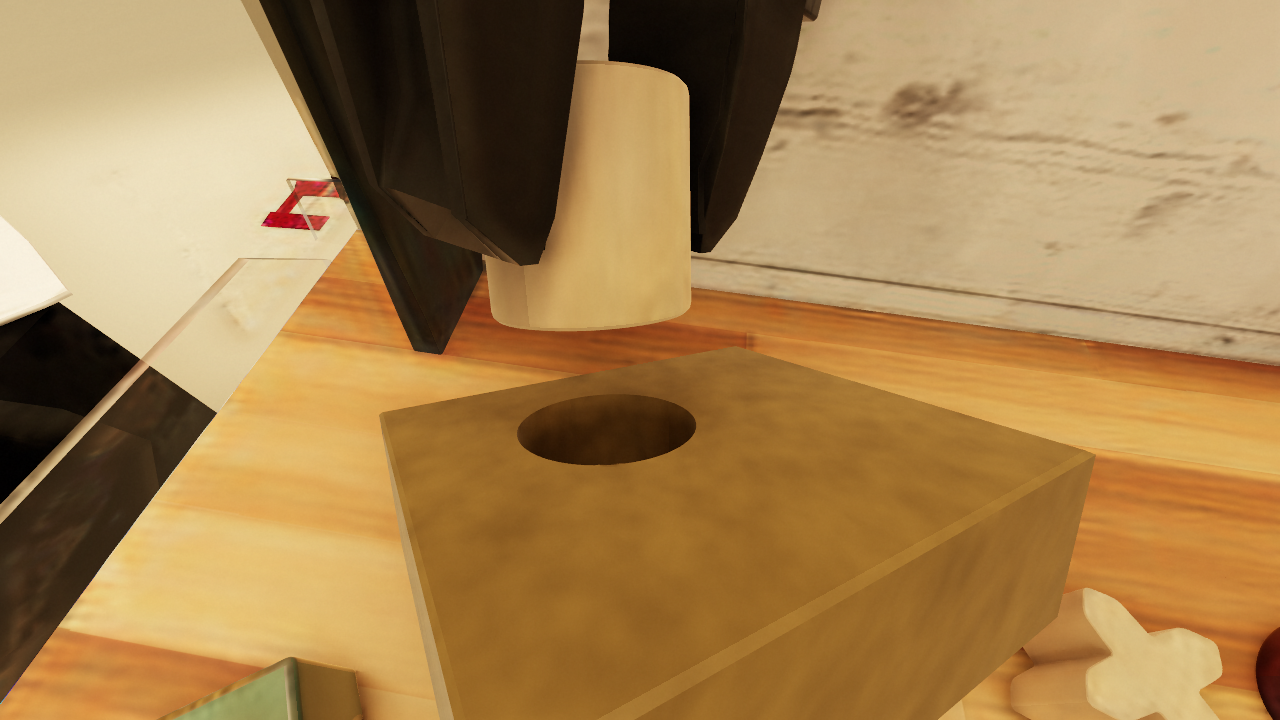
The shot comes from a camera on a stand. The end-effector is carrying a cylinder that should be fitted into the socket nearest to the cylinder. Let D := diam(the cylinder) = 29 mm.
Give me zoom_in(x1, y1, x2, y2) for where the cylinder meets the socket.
zoom_in(250, 0, 960, 710)
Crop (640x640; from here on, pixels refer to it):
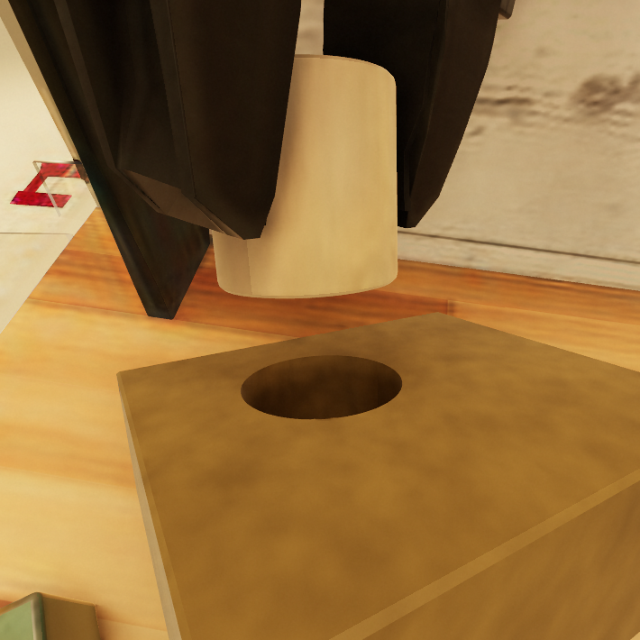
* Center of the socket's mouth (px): (322, 382)
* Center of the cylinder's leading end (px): (309, 281)
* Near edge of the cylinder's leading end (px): (309, 299)
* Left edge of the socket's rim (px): (241, 386)
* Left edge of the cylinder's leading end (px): (220, 286)
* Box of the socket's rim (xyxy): [240, 355, 401, 419]
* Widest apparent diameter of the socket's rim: 161 px
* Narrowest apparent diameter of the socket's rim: 63 px
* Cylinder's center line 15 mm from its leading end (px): (303, 187)
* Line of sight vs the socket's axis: 67 deg
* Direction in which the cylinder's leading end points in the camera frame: [0.04, 0.96, 0.26]
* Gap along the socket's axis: 21 mm
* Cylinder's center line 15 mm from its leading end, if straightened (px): (304, 187)
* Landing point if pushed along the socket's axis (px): (315, 397)

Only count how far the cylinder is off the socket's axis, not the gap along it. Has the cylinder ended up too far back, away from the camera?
No

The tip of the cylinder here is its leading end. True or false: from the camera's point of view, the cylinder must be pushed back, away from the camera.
True

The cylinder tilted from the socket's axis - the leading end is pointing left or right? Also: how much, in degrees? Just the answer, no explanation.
1 deg right
